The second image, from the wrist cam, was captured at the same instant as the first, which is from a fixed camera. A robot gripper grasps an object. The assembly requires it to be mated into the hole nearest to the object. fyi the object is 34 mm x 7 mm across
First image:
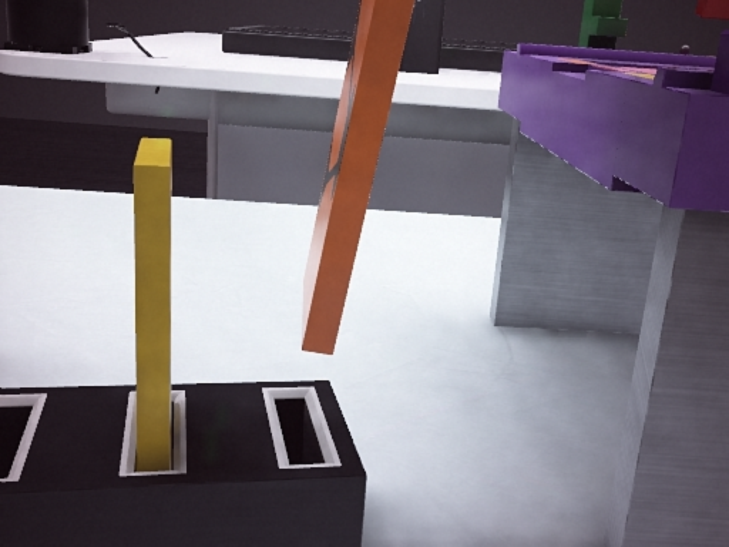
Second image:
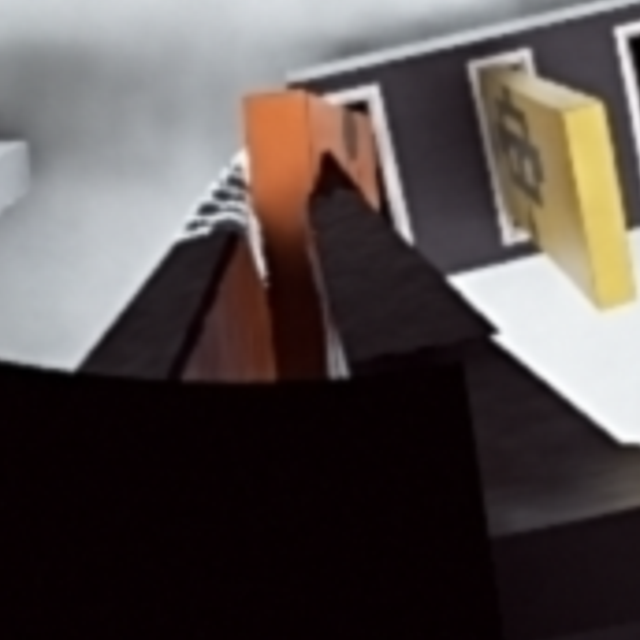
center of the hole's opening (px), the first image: [298, 423]
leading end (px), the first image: [316, 315]
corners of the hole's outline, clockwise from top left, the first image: [269, 390], [308, 390], [332, 462], [285, 464]
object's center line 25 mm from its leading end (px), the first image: [337, 218]
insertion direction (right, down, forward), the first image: [-0.07, 0.95, 0.29]
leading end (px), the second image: [360, 206]
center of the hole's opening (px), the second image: [366, 183]
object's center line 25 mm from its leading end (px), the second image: [347, 214]
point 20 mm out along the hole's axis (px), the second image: [373, 201]
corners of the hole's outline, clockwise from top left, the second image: [323, 104], [371, 93], [407, 260], [361, 270]
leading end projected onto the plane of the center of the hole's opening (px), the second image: [352, 179]
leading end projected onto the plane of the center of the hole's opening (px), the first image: [310, 426]
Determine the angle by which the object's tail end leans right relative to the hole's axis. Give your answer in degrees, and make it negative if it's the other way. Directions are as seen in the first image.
7.8
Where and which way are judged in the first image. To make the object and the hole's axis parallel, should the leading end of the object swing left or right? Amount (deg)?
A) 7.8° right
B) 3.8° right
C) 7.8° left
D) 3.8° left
A
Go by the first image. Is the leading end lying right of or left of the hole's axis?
right
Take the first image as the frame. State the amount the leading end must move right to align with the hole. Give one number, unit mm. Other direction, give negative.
-3.0
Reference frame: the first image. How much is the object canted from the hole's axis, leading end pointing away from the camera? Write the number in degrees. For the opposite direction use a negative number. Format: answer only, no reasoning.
9.1
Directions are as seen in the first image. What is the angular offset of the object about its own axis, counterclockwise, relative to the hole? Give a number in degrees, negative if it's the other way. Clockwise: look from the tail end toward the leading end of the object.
-7.4
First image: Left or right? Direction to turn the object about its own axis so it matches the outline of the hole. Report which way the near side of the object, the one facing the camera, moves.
right
